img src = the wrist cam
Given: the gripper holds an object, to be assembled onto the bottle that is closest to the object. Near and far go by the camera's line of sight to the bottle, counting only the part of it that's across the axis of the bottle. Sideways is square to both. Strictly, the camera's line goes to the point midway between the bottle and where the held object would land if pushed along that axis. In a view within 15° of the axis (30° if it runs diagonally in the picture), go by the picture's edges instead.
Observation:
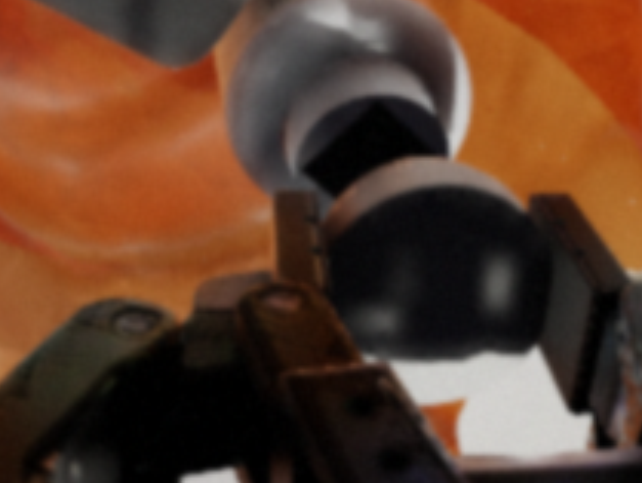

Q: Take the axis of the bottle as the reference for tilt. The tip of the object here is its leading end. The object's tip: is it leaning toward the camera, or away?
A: away
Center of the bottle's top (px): [373, 166]
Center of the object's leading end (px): [419, 257]
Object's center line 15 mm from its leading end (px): [434, 296]
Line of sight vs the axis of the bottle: 33 degrees
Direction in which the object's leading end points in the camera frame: [0.04, -0.30, 0.95]
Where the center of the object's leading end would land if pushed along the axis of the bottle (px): [381, 162]
